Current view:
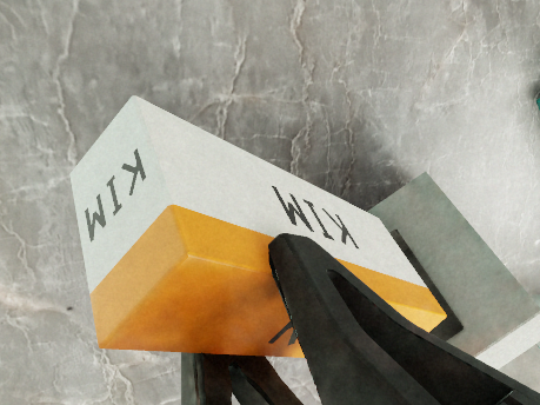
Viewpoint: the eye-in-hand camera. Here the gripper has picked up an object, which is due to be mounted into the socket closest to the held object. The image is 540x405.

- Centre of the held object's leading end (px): (385, 285)
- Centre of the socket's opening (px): (395, 295)
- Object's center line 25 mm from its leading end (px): (352, 275)
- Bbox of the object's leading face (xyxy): [334, 217, 448, 363]
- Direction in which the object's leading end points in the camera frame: [0.54, 0.29, 0.79]
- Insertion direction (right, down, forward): [0.37, 0.51, 0.77]
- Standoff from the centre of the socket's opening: 12 mm
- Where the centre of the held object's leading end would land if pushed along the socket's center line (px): (395, 295)
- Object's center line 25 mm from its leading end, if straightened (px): (363, 261)

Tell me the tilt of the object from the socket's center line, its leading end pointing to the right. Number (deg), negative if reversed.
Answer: 11.5

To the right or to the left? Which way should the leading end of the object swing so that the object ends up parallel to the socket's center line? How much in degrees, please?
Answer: 11.5° left

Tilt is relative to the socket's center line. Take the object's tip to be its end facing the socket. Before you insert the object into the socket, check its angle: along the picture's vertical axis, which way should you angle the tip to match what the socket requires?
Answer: Down
